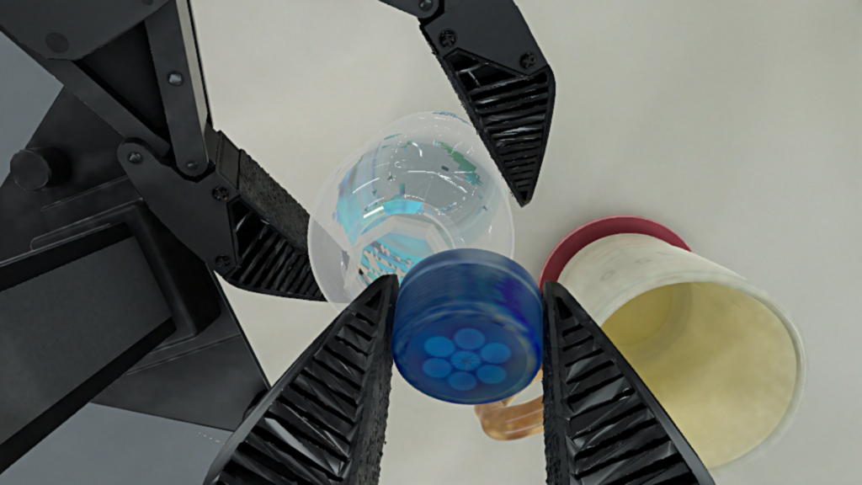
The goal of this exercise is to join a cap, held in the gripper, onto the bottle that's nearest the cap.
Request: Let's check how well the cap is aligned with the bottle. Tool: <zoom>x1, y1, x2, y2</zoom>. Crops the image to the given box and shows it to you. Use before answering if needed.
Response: <zoom>260, 30, 660, 430</zoom>
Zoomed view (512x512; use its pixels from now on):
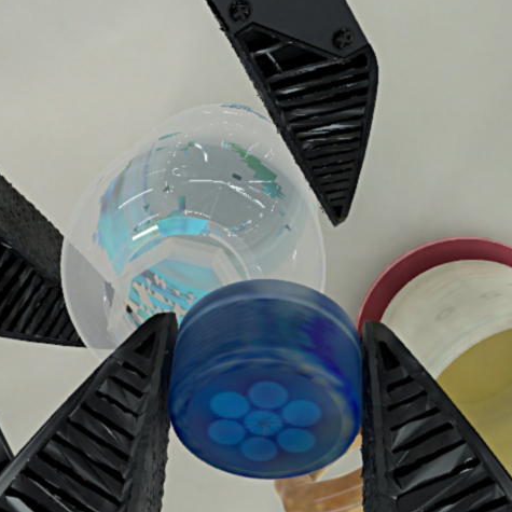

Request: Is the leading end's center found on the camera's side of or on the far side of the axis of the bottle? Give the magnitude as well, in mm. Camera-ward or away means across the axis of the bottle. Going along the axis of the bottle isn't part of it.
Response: 0.4 mm to the far side

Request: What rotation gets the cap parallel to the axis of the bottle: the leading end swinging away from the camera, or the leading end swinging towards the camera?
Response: Away

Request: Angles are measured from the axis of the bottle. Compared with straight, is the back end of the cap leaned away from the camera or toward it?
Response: Away from the camera

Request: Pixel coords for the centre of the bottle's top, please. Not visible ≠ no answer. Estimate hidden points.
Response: (176, 319)

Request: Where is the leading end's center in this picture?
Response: (267, 348)

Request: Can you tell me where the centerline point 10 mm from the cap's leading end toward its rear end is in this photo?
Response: (265, 391)

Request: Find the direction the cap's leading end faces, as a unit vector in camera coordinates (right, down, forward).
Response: [0.09, -0.62, 0.78]

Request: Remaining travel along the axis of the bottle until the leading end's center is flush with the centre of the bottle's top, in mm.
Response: 7.6 mm

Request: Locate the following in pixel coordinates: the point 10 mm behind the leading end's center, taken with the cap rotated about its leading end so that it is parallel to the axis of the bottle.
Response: (268, 369)

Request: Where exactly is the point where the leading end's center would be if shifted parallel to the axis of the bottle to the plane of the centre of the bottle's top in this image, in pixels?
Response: (267, 334)

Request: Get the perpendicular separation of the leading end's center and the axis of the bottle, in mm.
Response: 16.5
